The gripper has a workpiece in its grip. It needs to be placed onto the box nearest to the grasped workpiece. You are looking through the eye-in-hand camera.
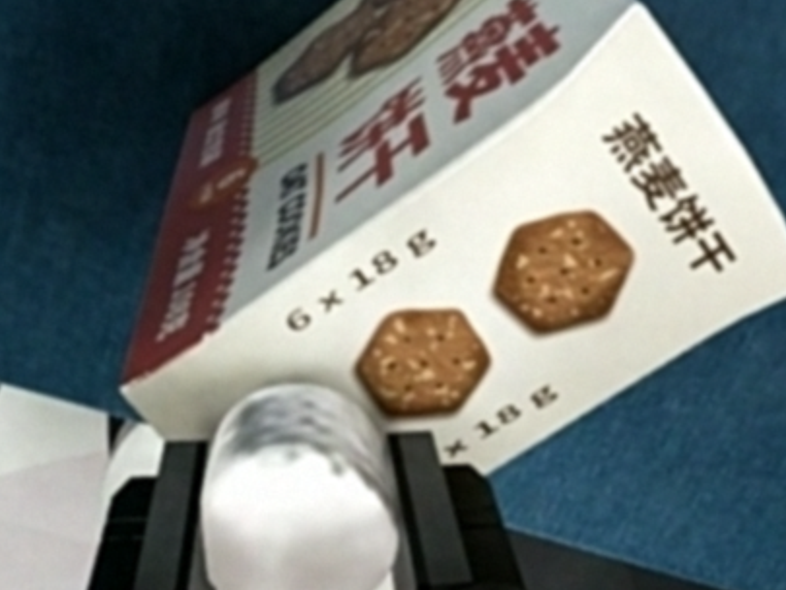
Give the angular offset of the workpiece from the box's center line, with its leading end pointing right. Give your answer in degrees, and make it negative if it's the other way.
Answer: 1
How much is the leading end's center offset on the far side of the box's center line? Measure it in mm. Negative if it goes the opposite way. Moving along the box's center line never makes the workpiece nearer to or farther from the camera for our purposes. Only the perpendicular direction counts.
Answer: 6.2
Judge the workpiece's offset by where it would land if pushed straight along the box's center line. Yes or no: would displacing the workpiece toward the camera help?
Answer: Yes
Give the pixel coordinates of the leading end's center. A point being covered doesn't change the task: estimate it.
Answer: (297, 452)
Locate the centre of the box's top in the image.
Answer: (386, 390)
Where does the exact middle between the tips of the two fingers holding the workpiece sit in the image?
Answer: (301, 514)
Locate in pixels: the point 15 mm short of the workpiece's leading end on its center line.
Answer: (295, 515)
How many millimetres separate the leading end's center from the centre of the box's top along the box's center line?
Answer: 6.8 mm
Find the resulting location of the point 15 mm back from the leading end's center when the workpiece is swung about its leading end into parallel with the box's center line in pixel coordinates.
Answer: (296, 515)
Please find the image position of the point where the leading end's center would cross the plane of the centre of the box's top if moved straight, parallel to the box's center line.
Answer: (297, 427)
